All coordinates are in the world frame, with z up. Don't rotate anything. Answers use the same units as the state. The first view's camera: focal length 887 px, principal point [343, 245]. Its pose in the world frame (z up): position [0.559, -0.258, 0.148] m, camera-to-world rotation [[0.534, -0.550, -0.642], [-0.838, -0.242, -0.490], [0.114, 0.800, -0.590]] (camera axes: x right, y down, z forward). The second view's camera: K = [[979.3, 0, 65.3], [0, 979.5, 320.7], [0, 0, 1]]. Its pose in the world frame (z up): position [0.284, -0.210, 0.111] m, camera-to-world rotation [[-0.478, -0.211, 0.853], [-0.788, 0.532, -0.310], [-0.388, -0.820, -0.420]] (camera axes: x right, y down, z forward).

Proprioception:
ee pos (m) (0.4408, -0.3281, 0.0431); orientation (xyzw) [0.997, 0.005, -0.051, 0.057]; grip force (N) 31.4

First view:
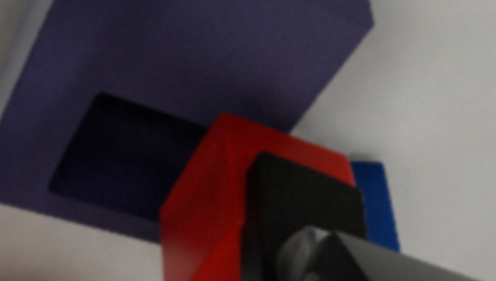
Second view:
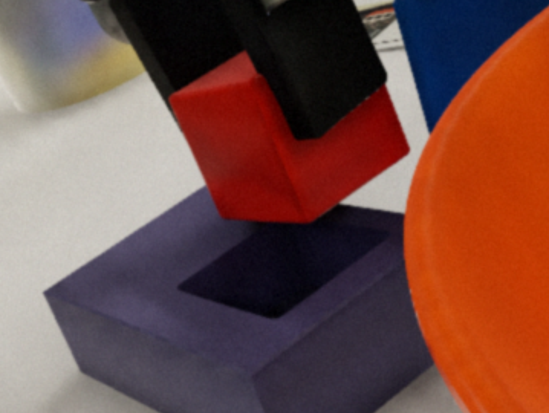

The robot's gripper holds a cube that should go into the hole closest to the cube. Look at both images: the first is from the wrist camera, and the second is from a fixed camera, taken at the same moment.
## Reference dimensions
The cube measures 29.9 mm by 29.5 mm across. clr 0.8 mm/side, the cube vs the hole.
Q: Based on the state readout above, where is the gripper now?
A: (0.4408, -0.3281, 0.0431)
